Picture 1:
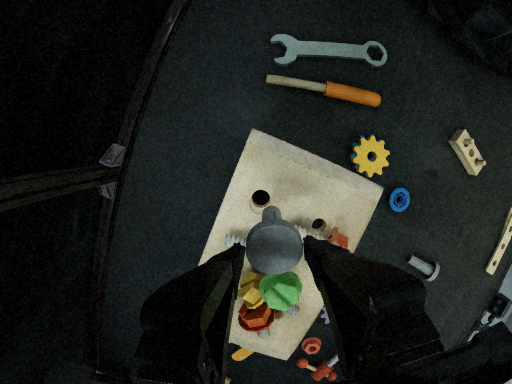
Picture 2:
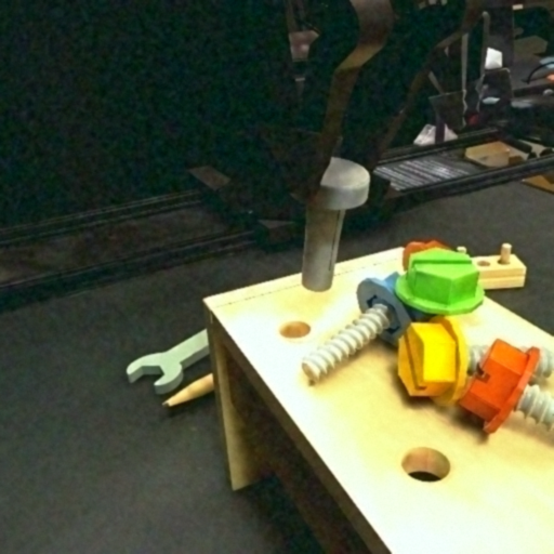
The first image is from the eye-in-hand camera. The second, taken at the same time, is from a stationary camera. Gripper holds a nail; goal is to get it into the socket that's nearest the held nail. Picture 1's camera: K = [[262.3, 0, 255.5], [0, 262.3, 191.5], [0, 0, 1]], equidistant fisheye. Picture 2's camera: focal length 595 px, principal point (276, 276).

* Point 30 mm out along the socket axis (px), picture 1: (259, 206)
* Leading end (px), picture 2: (316, 283)
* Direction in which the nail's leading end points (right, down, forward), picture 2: [-0.07, 0.84, 0.54]
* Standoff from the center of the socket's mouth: 23.0 mm
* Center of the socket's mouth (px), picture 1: (260, 198)
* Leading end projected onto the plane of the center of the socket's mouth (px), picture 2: (317, 326)
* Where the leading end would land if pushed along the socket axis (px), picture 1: (270, 207)
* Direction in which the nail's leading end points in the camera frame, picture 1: [0.02, -0.31, 0.95]
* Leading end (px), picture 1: (271, 214)
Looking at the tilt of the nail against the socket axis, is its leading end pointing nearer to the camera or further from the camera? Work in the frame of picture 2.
Further
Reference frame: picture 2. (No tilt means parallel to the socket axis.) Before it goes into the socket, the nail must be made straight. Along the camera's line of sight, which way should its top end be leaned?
Away from the camera
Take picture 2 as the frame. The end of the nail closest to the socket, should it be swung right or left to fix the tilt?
It should be swung right.
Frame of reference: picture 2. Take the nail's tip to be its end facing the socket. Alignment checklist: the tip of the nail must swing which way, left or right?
right
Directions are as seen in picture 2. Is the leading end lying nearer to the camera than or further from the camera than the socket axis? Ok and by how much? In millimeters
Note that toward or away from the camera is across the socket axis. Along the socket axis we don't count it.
1.5 mm further
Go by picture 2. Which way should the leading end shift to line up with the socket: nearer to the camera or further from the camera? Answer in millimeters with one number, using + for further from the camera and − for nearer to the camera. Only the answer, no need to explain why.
-1.5
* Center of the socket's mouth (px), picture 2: (294, 329)
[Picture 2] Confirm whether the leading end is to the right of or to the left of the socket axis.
Right
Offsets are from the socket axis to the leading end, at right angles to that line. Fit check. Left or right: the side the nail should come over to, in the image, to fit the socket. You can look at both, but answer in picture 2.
Left
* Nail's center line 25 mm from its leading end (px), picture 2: (322, 235)
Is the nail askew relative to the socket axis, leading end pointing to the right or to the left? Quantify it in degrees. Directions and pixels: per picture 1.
1 degree left
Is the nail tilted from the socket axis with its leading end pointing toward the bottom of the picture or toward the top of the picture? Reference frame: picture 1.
Up
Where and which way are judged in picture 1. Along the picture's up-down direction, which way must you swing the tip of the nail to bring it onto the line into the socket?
Downward
